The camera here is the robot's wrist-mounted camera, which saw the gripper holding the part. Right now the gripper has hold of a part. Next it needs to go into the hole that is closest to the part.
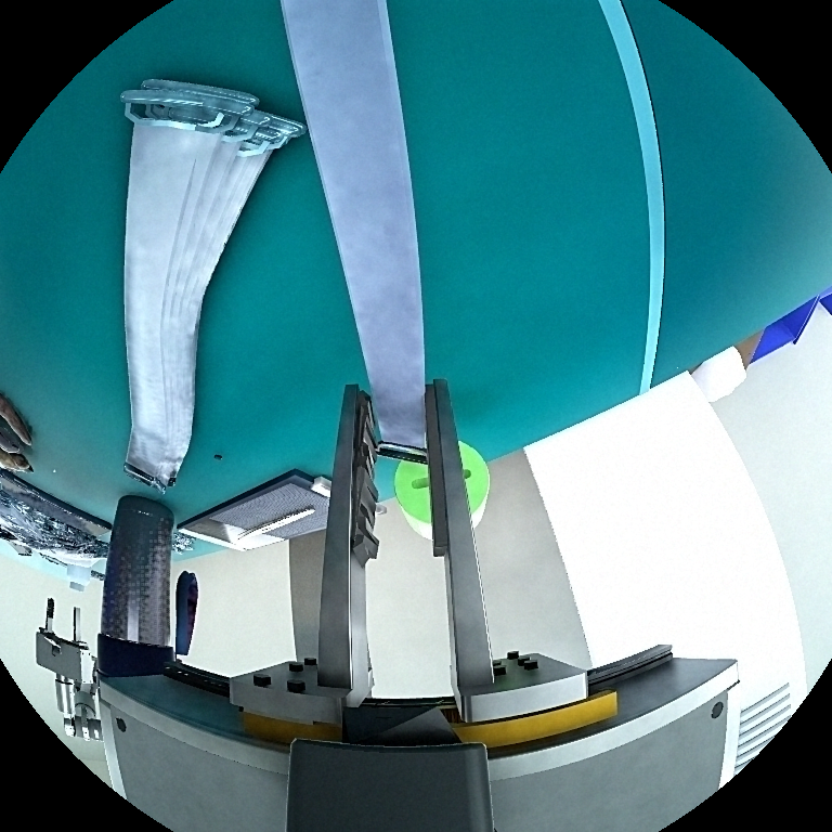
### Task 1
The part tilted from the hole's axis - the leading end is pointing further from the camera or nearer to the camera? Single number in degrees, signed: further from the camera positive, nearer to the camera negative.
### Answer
0.9
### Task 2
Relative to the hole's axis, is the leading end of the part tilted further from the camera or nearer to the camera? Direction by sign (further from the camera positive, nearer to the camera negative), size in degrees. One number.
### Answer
0.9
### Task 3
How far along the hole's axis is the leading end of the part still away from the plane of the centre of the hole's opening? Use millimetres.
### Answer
24.7 mm
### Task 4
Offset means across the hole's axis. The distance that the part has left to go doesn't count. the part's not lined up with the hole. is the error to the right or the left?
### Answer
to the left
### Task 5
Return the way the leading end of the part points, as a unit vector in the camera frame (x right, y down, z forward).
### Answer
[0.08, 0.56, 0.82]
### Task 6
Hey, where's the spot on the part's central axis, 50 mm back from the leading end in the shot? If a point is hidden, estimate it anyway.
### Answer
(384, 378)
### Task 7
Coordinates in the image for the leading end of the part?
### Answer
(404, 459)
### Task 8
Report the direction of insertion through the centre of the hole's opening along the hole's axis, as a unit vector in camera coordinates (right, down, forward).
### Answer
[0.11, 0.57, 0.81]
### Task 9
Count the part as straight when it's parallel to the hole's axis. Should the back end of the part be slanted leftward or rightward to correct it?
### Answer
It should be slanted leftward.
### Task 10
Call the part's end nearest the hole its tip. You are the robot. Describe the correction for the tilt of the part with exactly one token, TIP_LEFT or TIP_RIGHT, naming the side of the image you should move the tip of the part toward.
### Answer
TIP_RIGHT
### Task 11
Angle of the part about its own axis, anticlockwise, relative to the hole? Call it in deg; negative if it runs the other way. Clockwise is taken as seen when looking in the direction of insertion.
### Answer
-23.3
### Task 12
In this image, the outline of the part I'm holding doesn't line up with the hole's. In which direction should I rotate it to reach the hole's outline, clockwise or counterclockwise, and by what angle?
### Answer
Counterclockwise, 23.3°.
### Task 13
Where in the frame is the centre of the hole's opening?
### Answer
(441, 479)
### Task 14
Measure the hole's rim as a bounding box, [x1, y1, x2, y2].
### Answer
[411, 469, 470, 488]
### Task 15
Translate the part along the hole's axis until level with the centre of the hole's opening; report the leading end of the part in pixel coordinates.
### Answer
(411, 483)
